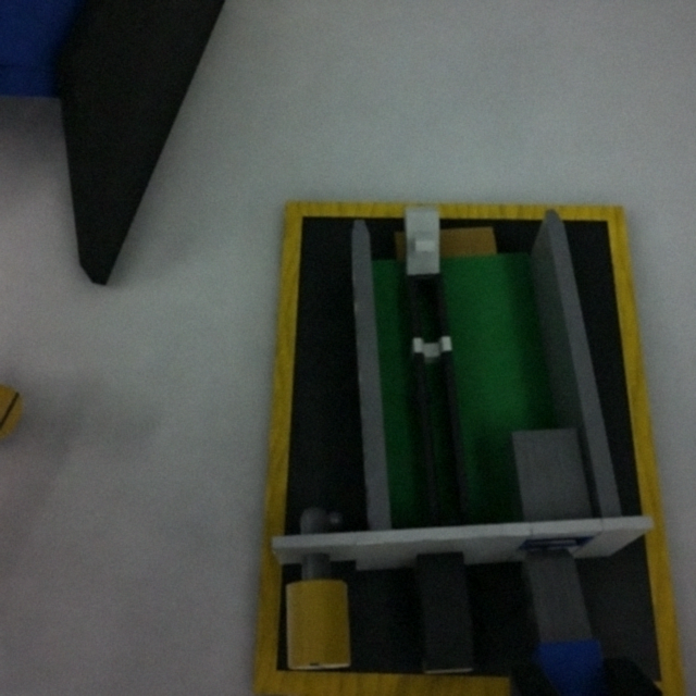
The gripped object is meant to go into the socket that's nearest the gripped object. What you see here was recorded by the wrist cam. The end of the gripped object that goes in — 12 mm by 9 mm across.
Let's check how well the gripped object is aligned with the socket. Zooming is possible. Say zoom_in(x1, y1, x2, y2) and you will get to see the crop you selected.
zoom_in(420, 466, 650, 696)
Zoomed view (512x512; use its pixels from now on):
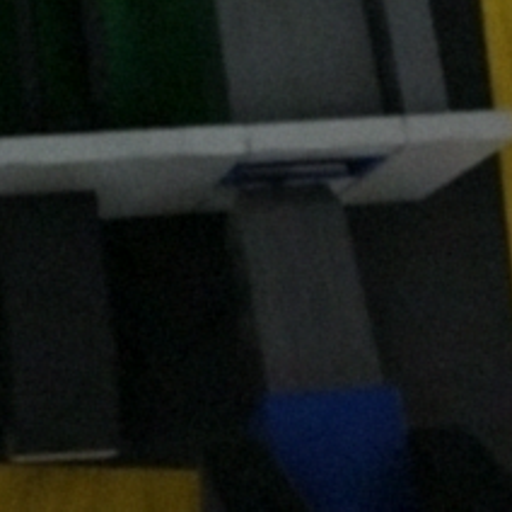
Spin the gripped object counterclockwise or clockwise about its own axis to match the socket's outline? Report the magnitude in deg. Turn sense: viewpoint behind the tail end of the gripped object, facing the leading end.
1° clockwise
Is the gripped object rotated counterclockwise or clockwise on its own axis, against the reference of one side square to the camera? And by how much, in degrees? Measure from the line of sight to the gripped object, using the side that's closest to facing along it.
13° clockwise
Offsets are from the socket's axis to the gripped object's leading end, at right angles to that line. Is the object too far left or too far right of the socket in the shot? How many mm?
Left, 3.1 mm
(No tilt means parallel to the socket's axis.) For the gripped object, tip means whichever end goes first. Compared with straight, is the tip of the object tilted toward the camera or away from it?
The tip is tilted 10° away from the camera.
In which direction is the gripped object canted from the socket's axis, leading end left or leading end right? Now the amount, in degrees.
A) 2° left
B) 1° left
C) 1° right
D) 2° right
A
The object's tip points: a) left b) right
a
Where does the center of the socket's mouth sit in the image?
(301, 170)
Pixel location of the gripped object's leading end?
(277, 195)
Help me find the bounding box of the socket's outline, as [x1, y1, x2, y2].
[234, 158, 372, 182]
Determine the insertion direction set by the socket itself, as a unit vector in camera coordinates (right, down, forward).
[-0.05, -0.91, 0.42]
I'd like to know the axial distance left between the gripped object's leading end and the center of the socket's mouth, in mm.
2.4
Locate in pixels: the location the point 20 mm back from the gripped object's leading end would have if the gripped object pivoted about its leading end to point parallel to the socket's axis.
(306, 381)
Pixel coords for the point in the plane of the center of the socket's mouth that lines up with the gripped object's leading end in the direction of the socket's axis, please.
(274, 174)
